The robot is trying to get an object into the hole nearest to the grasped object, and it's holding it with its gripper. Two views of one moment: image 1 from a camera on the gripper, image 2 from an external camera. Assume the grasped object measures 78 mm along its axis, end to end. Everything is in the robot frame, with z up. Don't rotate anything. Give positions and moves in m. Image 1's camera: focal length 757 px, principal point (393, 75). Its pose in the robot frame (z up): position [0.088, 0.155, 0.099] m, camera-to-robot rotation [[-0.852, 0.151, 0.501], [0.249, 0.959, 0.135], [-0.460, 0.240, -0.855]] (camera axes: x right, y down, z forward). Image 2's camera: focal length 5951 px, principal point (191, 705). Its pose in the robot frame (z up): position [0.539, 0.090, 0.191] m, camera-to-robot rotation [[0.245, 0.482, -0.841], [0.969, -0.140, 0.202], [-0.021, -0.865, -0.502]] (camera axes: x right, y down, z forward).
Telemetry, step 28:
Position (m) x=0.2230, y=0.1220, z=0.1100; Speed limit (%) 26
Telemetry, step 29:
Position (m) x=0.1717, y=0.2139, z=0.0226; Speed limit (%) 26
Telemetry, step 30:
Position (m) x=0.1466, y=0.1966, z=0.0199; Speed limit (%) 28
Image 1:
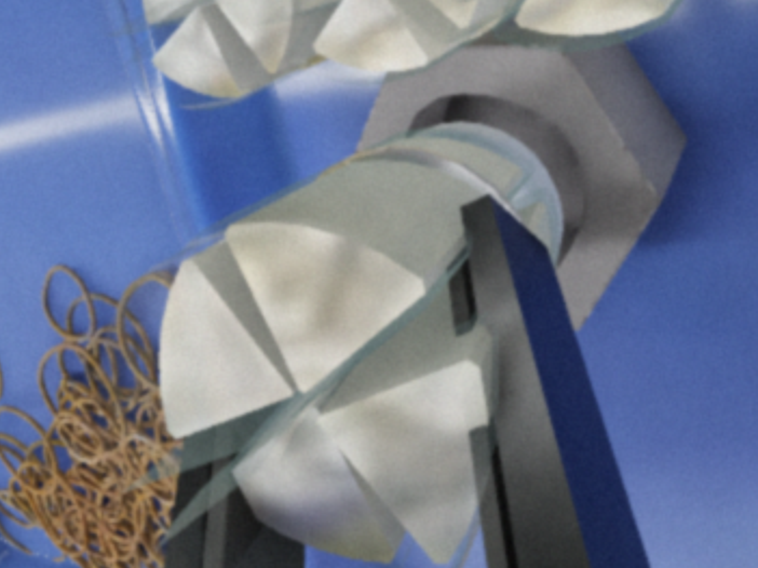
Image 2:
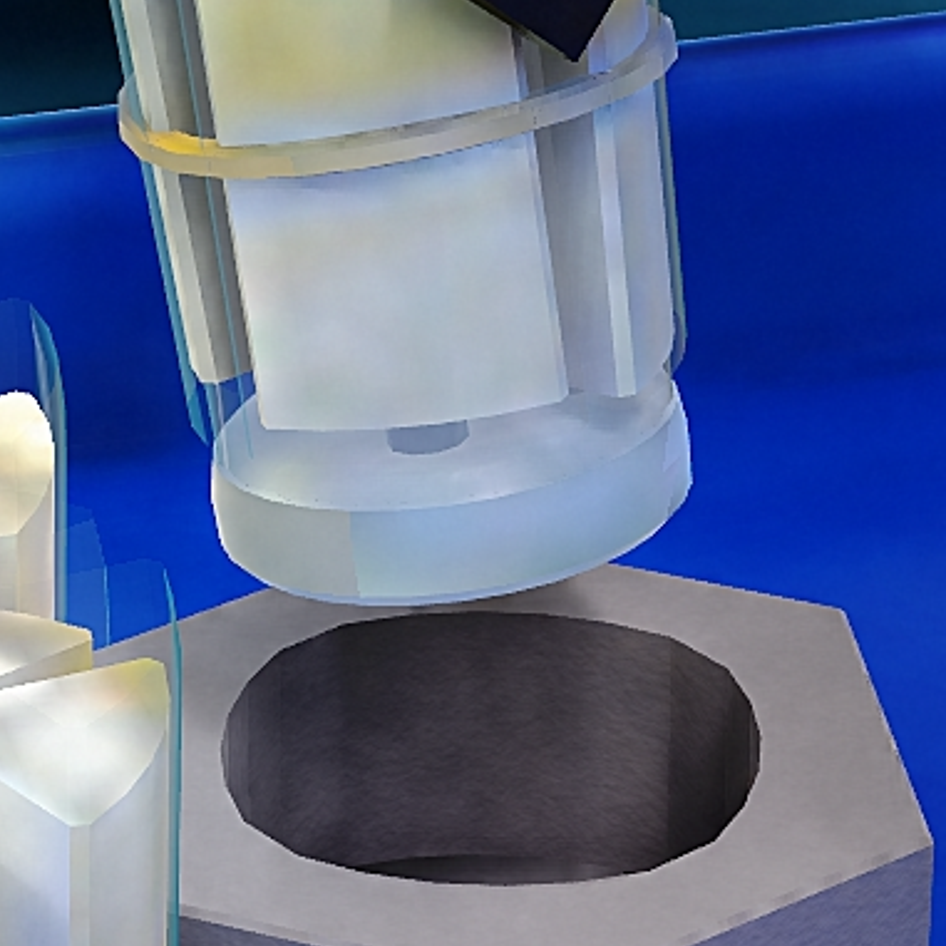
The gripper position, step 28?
x=0.2230, y=0.1220, z=0.1100
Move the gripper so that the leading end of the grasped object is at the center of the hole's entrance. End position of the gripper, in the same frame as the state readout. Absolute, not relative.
x=0.1503, y=0.1982, z=0.0017
